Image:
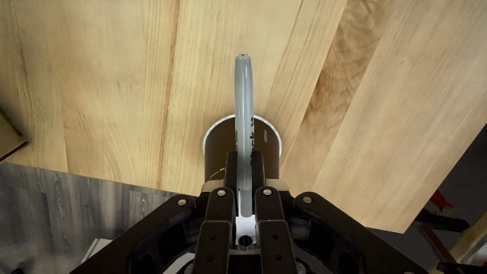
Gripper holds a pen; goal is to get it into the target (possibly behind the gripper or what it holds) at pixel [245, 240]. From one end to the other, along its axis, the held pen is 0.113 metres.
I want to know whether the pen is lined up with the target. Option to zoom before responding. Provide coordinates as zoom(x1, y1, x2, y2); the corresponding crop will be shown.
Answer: zoom(180, 174, 280, 274)
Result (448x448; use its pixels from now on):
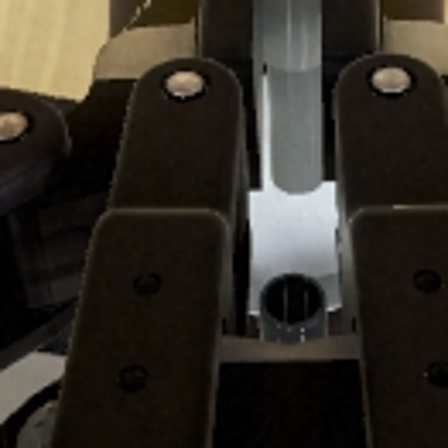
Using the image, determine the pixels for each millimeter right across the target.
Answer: 5.5
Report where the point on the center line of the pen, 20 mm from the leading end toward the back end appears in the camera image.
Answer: (295, 79)
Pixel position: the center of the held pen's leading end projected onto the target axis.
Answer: (286, 155)
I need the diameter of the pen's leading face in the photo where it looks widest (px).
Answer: 55 px
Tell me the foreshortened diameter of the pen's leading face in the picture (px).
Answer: 40 px
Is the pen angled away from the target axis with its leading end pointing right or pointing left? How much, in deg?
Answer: left, 1°
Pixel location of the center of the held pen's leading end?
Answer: (298, 173)
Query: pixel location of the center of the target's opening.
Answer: (292, 299)
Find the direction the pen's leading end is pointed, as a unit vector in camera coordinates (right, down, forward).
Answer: [0.02, 0.87, 0.49]
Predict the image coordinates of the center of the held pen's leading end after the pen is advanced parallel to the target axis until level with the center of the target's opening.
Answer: (303, 319)
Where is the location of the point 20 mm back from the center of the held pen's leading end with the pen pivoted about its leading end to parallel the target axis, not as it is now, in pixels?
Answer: (294, 79)
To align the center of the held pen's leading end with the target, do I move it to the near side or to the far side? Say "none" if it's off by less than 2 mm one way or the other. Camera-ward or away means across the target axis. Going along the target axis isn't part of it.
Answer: far side
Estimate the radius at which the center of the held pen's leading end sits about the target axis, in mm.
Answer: 4.6 mm
